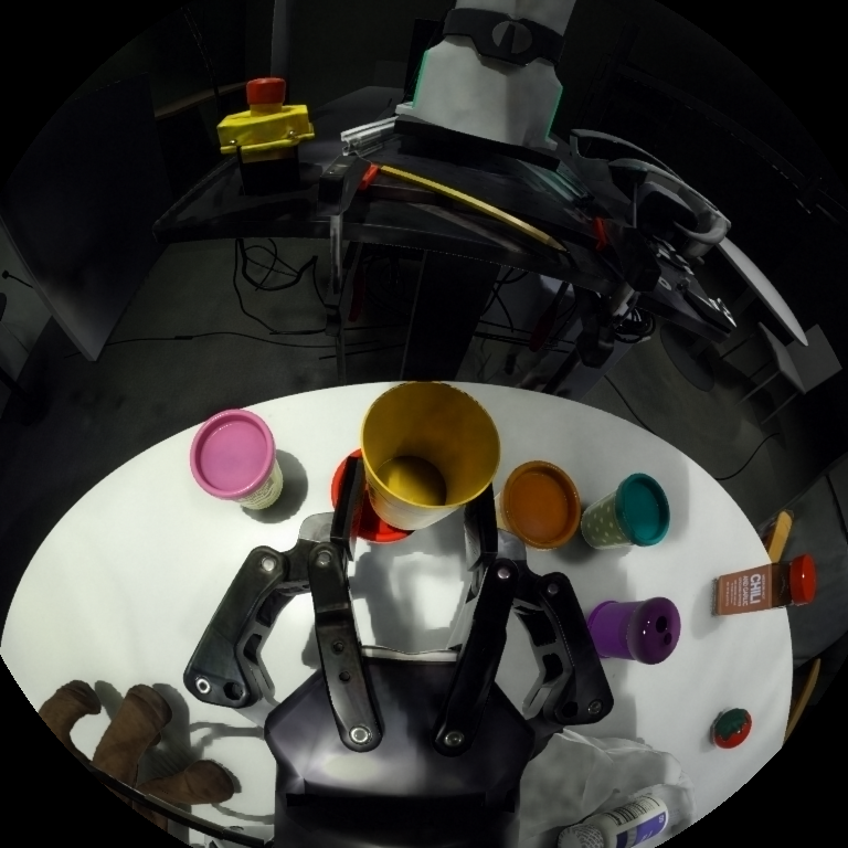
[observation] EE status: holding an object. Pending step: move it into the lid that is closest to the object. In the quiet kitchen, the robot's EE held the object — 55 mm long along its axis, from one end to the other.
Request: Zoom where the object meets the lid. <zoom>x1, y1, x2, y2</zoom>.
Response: <zoom>300, 400, 520, 620</zoom>
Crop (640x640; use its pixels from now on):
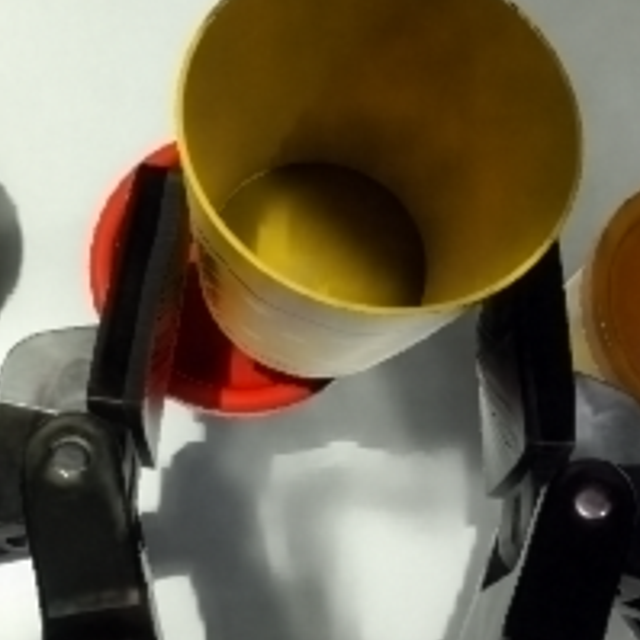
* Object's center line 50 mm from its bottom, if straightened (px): (369, 148)
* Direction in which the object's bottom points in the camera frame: [-0.19, 0.49, 0.85]
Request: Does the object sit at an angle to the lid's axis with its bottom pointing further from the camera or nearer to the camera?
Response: Nearer
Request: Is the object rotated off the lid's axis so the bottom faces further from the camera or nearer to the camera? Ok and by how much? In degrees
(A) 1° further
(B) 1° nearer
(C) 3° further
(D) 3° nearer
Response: D
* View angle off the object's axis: 20°
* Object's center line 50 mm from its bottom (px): (380, 132)
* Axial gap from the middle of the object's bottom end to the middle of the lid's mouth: 8.9 mm
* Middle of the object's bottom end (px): (315, 267)
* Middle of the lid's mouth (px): (240, 263)
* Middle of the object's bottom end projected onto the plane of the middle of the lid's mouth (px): (308, 281)
